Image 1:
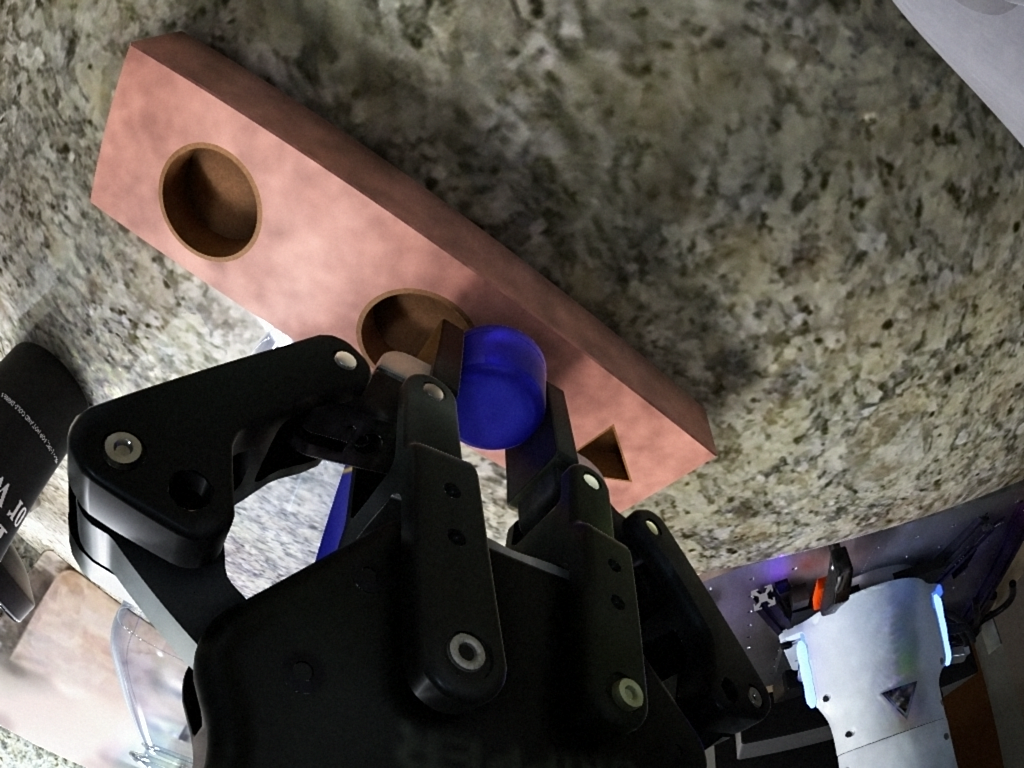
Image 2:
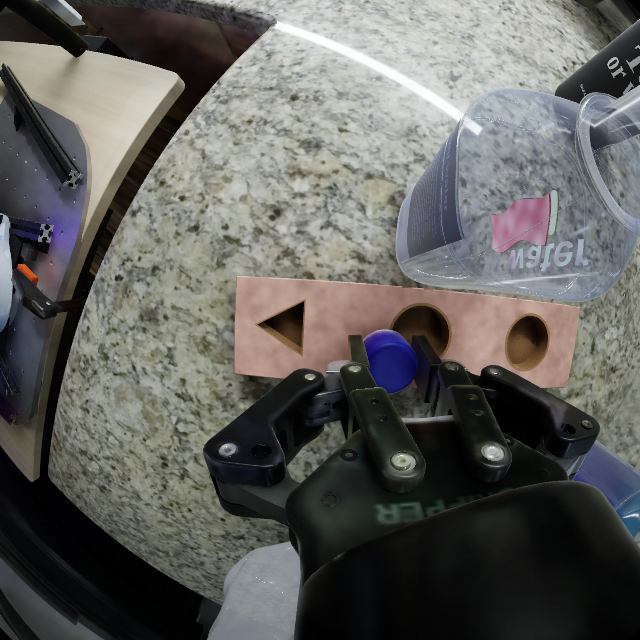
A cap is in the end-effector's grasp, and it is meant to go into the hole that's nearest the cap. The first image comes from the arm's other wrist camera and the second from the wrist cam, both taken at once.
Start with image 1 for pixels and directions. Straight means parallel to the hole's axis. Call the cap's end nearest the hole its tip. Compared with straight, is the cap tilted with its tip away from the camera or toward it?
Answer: It's tilted with its tip away from the camera.
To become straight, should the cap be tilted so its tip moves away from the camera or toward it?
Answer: It should be tilted so its tip moves toward the camera.
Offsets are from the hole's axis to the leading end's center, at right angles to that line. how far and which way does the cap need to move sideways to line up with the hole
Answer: 25 mm left
